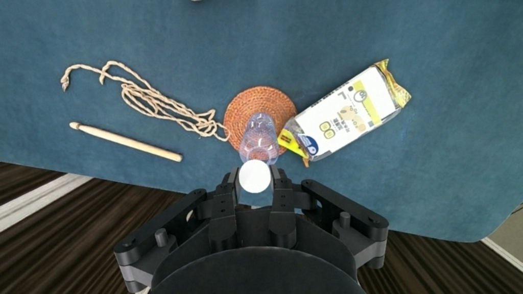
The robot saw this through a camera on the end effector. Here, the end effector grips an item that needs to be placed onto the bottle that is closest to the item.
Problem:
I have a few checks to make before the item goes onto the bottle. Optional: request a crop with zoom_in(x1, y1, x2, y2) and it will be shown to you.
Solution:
zoom_in(210, 140, 310, 240)
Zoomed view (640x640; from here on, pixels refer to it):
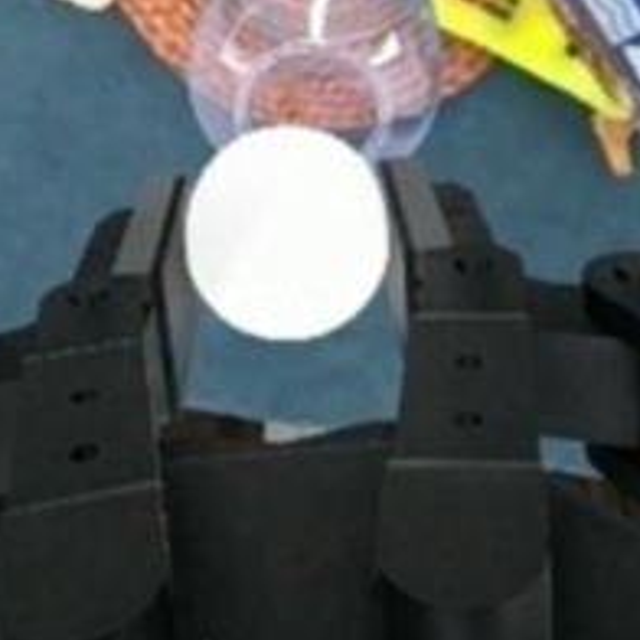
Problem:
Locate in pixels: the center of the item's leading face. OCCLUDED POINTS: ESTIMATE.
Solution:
(287, 222)
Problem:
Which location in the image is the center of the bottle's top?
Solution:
(312, 113)
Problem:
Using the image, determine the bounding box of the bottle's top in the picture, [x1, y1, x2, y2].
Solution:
[232, 39, 392, 183]
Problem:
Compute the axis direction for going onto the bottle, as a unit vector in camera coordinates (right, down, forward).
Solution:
[0.02, -0.37, 0.93]
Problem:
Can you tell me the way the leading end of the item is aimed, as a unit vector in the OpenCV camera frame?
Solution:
[-0.03, -0.10, 0.99]
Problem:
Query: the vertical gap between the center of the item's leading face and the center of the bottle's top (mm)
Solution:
39.5 mm
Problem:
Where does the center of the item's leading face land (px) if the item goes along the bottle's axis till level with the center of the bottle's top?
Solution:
(298, 116)
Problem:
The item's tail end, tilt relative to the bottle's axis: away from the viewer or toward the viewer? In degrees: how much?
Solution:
toward, 16°
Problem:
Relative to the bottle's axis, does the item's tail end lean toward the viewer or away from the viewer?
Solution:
toward
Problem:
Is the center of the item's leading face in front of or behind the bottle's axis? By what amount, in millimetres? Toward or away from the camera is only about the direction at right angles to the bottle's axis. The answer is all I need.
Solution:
behind, 0.9 mm
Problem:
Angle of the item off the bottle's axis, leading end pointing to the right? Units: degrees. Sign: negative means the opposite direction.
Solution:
-1
